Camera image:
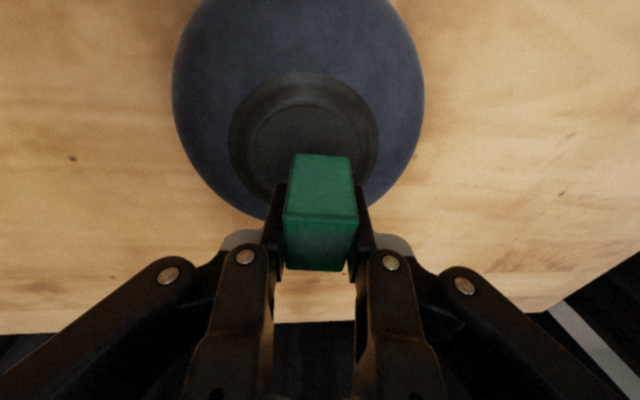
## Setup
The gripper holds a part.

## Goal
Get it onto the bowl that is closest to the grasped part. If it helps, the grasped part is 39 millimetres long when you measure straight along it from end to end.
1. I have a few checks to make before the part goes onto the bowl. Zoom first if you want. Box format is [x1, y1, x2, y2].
[140, 10, 440, 310]
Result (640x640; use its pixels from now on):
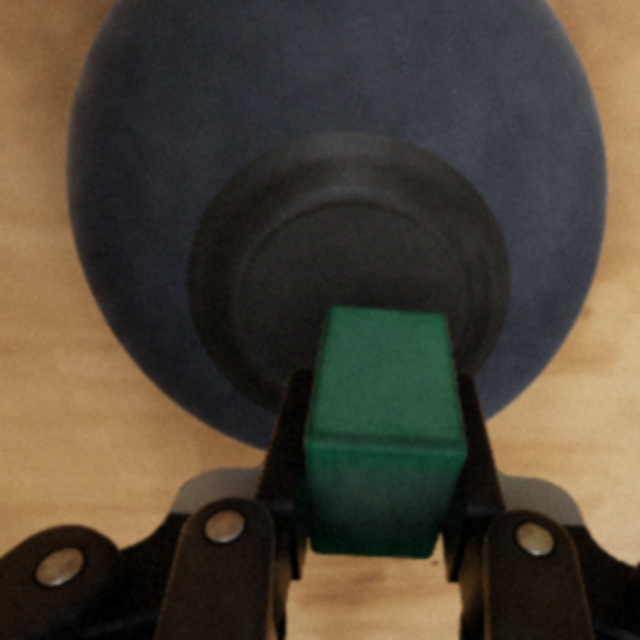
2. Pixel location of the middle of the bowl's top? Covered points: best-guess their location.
(354, 318)
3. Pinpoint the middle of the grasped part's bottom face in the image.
(380, 370)
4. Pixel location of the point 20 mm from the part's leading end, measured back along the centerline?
(379, 432)
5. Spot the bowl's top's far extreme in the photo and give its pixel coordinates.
(366, 420)
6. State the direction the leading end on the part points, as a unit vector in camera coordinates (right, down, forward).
[0.01, -0.70, 0.71]
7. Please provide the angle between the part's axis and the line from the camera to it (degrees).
40
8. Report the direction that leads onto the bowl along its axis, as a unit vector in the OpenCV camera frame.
[-0.08, -0.62, 0.78]
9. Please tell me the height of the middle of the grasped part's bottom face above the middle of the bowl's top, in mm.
12
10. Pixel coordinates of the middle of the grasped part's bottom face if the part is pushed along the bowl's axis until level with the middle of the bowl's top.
(377, 343)
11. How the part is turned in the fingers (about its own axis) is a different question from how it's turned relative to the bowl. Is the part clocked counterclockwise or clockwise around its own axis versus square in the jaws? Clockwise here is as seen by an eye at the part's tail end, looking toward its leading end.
Clockwise
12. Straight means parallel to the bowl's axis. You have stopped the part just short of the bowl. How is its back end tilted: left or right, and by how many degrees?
Left, 5°
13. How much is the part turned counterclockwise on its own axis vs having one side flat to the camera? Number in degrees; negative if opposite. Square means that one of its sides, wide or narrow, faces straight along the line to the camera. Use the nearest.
-4
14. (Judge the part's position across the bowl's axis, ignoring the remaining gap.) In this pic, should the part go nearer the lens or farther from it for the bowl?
Nearer
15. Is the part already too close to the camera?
No
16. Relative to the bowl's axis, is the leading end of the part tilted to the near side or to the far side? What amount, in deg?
6 degrees to the near side
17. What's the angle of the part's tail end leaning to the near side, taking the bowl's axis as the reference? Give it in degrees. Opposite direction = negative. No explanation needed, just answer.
-6
